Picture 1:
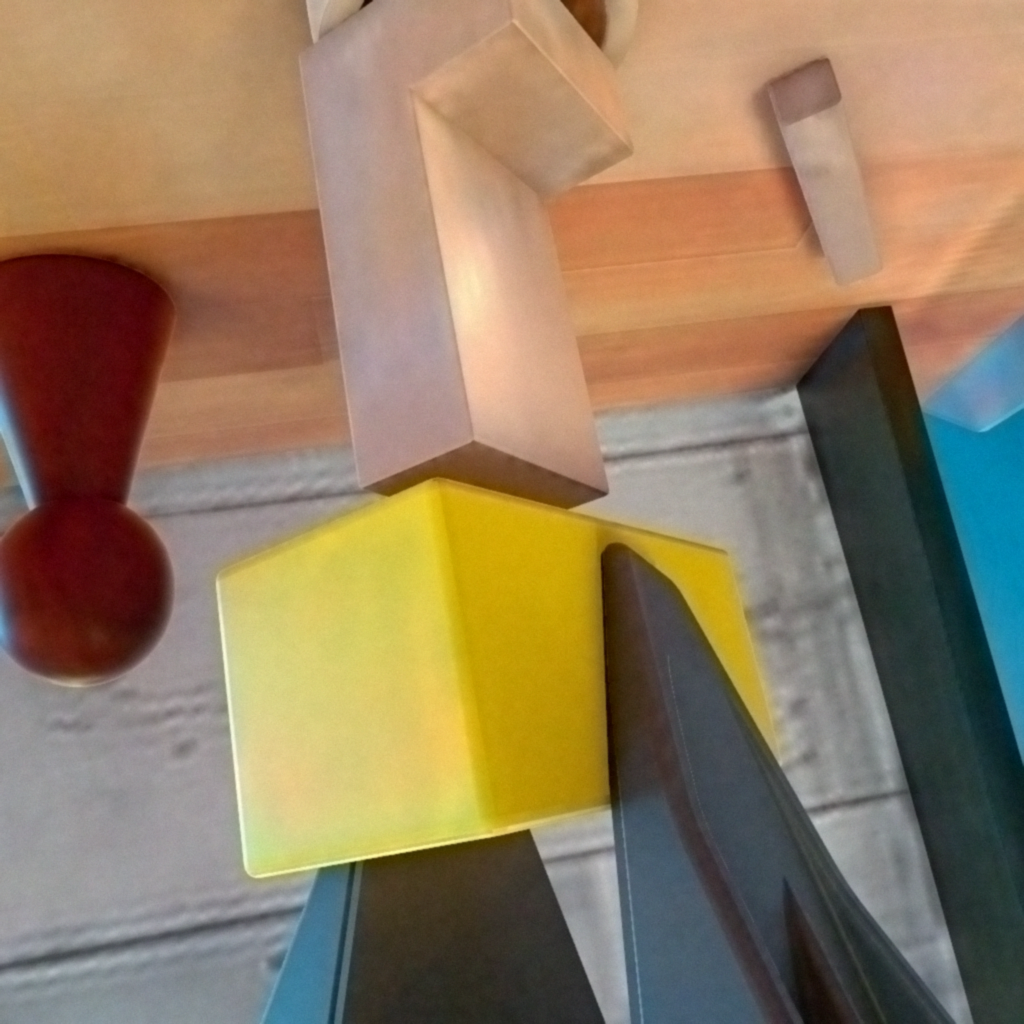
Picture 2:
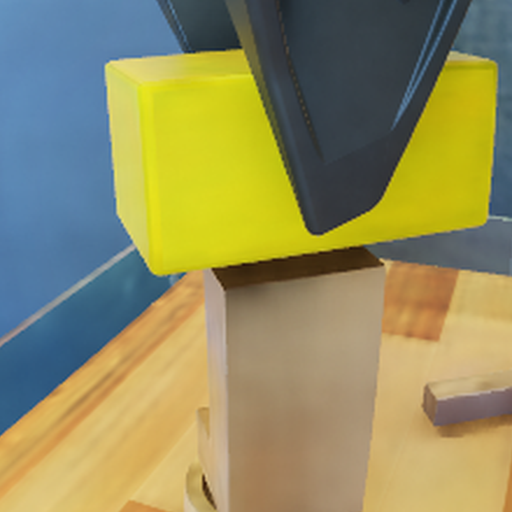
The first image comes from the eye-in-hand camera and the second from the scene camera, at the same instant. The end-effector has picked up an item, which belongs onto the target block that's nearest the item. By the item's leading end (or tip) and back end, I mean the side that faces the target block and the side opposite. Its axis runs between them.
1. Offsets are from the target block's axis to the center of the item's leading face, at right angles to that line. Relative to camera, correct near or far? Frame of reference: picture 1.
Near
